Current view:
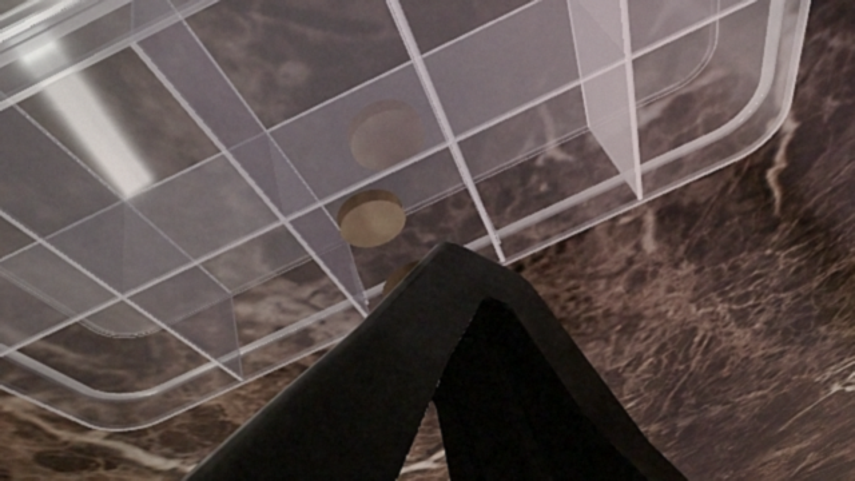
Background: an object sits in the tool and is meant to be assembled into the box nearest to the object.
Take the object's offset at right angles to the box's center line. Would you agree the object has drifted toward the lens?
No
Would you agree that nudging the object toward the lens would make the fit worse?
No
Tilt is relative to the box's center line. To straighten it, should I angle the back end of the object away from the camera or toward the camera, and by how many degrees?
Away from the camera, 4.3 degrees
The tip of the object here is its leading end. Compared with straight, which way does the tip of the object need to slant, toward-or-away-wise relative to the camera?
Toward the camera
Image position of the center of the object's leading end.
(417, 279)
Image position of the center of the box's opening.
(407, 244)
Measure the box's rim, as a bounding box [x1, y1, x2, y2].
[288, 144, 501, 320]
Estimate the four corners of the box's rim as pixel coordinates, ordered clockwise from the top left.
(288, 221), (451, 144), (501, 262), (372, 320)
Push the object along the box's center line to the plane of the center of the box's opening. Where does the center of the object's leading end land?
(413, 267)
